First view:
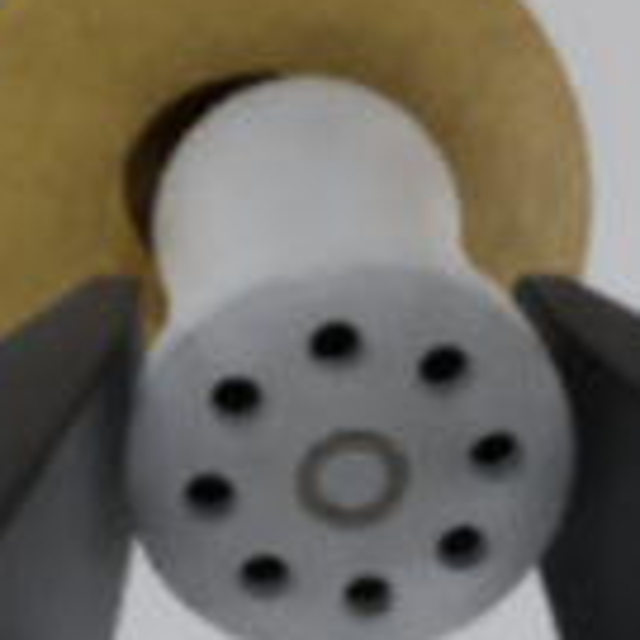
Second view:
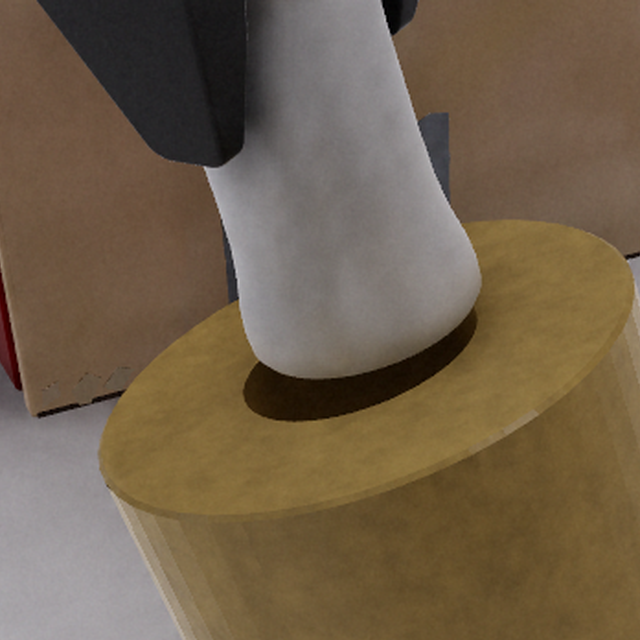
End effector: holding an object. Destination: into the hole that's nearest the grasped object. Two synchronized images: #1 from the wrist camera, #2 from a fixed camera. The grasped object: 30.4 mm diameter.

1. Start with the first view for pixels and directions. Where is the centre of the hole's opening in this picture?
[260, 221]

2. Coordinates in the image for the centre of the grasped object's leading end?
[305, 220]

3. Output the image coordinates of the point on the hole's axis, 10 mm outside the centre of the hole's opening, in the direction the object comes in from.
[264, 247]

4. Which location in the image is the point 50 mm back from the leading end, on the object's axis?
[346, 442]

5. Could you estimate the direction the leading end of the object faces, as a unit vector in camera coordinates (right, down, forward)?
[0.03, -0.21, 0.98]

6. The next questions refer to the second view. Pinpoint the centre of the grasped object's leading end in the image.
[368, 318]

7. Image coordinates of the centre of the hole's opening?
[359, 353]

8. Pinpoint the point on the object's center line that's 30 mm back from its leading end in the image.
[294, 97]

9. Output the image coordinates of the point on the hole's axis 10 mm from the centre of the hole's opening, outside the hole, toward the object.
[332, 283]

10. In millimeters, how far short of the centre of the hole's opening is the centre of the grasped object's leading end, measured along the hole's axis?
2.4 mm

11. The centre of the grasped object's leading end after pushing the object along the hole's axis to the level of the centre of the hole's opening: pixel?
[375, 334]

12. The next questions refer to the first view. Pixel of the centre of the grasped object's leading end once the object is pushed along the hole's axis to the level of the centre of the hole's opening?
[303, 214]

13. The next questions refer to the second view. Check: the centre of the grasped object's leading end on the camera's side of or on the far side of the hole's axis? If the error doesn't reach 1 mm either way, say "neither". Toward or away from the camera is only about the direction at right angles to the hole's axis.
Far side

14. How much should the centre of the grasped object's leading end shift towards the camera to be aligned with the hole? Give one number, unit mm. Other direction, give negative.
3.7

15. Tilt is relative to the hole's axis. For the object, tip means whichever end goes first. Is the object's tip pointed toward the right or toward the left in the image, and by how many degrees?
Toward the left, 2°

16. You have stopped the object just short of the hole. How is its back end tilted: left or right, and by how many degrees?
Right, 2°

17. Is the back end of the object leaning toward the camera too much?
Yes

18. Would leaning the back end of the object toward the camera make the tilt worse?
Yes
